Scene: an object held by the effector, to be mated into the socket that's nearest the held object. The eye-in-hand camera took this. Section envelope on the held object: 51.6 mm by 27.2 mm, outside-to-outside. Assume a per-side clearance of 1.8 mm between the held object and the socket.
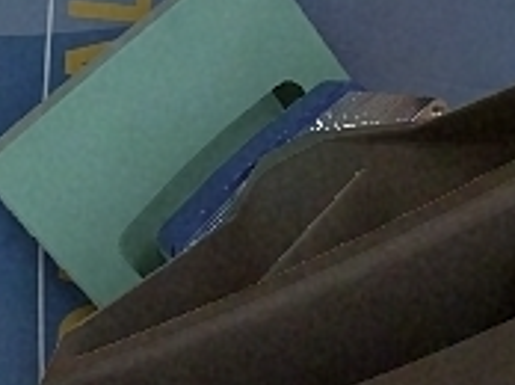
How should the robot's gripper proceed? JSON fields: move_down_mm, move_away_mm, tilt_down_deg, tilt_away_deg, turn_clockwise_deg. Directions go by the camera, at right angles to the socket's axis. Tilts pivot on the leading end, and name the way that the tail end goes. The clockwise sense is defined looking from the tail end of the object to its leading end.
{"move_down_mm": 3.1, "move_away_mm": -1.9, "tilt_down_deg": -4, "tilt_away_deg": 0, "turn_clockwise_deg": -1}

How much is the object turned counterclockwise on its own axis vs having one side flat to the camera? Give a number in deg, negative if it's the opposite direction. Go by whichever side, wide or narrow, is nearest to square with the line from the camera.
-29

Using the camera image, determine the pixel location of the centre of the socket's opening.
[243, 202]

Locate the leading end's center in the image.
[273, 194]

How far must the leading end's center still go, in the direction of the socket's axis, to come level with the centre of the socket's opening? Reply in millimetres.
9 mm

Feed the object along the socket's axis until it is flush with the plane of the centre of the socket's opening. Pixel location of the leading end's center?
[254, 190]
